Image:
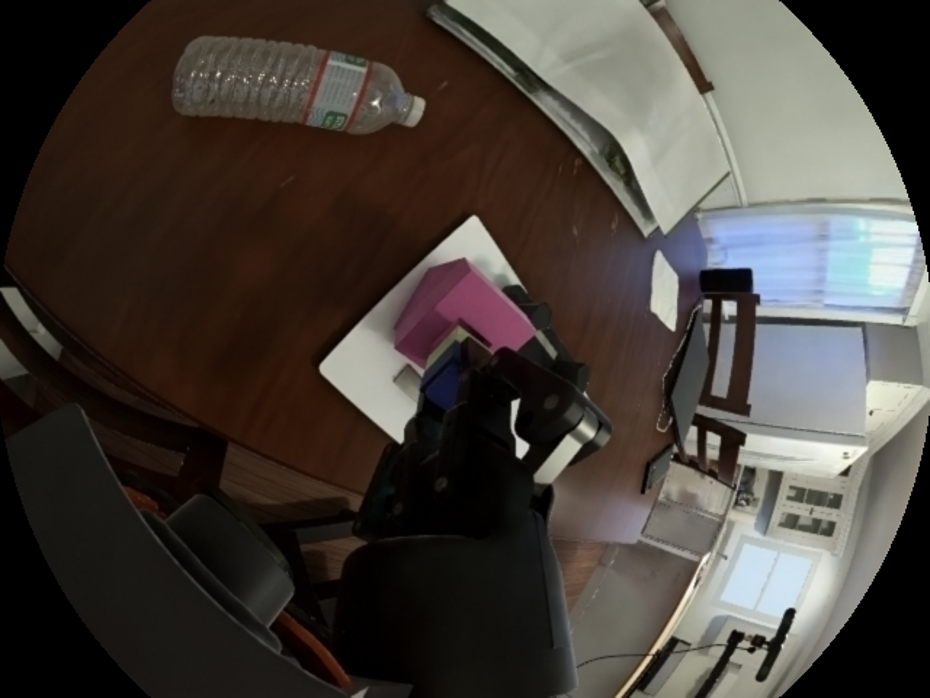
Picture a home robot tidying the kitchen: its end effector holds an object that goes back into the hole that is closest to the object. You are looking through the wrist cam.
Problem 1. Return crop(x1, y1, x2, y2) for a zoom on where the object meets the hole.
crop(390, 260, 540, 410)
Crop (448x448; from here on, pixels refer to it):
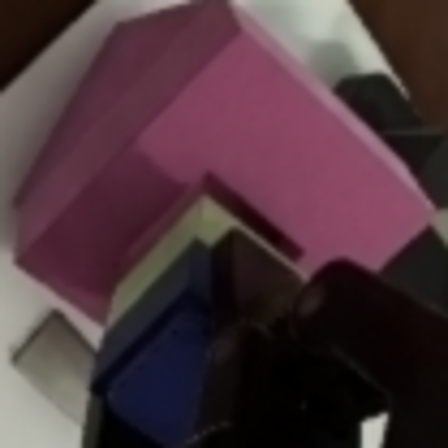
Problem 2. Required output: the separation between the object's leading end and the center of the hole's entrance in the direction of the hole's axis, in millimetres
10.2 mm
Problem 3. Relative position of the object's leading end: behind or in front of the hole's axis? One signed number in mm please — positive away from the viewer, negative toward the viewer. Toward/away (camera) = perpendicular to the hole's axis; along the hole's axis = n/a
0.2
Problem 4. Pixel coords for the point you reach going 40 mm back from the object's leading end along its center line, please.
(199,390)
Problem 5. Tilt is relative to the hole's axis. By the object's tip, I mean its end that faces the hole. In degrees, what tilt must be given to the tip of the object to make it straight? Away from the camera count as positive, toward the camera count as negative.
-3°
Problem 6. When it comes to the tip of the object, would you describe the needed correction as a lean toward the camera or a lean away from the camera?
Toward
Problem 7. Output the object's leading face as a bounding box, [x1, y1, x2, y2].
[116, 192, 312, 365]
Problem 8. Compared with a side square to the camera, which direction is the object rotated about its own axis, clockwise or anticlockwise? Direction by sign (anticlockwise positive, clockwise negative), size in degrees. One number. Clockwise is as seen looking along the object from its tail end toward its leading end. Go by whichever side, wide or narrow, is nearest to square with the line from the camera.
-33
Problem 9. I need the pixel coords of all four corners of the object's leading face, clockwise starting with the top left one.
(204,192), (312,279), (221,365), (116,287)
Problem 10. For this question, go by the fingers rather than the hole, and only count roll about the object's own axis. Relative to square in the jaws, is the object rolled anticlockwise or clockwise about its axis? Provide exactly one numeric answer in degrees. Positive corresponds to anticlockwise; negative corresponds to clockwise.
3
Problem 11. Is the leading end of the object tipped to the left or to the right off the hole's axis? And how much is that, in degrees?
Right, 10°
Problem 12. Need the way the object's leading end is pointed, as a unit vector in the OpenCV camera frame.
[0.06, -0.49, 0.87]
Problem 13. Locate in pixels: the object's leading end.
(213,283)
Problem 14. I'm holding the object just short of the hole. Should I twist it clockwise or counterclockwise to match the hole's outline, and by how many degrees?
Clockwise, 4 degrees.
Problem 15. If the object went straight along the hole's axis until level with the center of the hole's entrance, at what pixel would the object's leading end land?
(208,260)
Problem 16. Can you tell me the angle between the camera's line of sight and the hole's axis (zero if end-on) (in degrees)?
31°
